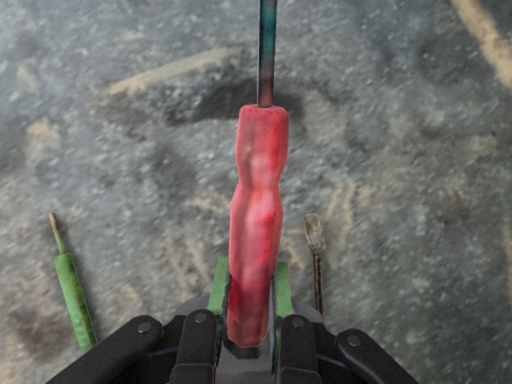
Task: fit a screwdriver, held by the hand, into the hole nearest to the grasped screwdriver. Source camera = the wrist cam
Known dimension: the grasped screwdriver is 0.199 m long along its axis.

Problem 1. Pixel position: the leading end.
[247, 331]
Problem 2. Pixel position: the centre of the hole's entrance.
[245, 336]
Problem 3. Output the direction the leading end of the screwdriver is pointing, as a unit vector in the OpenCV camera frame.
[-0.06, 0.90, 0.44]
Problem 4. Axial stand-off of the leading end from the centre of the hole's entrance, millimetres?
20.2 mm
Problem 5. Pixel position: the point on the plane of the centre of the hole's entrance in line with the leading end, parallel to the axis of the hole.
[241, 351]
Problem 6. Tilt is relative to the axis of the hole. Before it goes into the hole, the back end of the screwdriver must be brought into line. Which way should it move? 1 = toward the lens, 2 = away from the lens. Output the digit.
1
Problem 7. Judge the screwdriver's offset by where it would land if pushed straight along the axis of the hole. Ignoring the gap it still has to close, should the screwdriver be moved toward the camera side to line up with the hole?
No
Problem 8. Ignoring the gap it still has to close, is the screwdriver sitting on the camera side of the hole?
Yes
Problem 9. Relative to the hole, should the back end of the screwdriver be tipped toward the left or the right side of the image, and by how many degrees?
Toward the right side, 8 degrees
